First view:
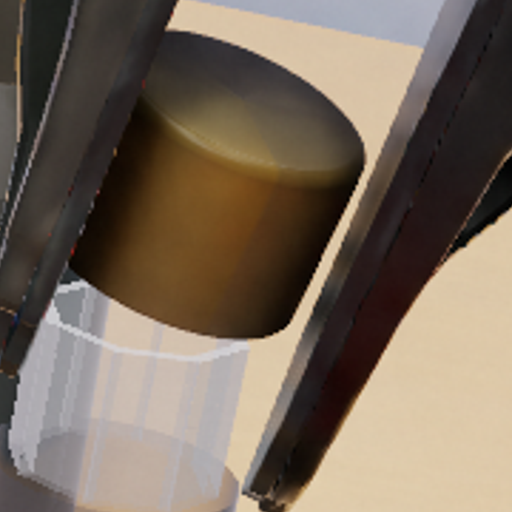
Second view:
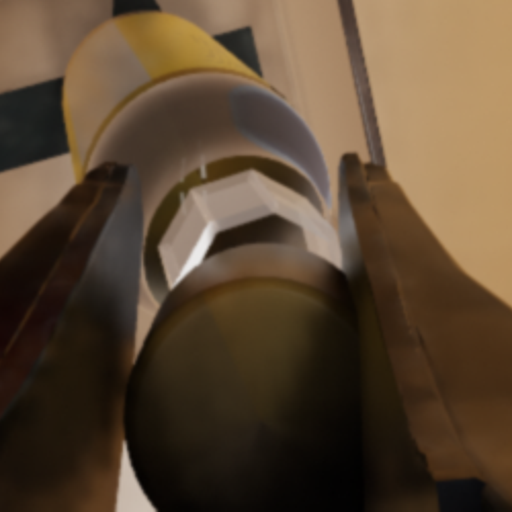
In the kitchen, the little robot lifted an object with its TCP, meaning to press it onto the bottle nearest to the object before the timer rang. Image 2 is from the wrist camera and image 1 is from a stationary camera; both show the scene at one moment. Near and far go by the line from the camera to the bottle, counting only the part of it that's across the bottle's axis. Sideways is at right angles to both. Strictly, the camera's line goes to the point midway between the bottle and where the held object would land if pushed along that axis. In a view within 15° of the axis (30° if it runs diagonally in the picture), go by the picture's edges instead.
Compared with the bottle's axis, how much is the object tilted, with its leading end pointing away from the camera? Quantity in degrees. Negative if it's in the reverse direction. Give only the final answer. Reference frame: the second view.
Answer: 11

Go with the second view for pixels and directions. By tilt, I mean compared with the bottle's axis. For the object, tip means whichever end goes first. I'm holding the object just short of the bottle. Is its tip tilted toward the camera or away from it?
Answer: Away from the camera.

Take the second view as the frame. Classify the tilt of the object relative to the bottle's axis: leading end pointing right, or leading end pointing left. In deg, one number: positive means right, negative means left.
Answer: 8

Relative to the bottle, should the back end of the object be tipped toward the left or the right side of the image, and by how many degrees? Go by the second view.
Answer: Toward the right side, 8 degrees

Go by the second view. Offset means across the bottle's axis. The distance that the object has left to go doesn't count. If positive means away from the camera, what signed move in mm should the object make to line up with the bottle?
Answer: -6 mm

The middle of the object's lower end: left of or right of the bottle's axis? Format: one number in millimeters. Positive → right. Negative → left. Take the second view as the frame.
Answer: -4

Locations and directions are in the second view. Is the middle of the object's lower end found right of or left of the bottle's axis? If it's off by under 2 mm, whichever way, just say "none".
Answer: Left
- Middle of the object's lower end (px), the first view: (165, 263)
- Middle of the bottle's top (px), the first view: (142, 320)
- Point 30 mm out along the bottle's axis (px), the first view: (202, 24)
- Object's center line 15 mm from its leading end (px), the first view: (225, 133)
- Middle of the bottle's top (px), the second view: (264, 291)
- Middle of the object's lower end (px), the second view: (265, 363)
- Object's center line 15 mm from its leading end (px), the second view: (262, 407)
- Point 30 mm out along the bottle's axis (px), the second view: (328, 398)
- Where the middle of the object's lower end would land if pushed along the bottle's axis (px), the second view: (258, 351)
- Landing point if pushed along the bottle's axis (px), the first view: (157, 299)
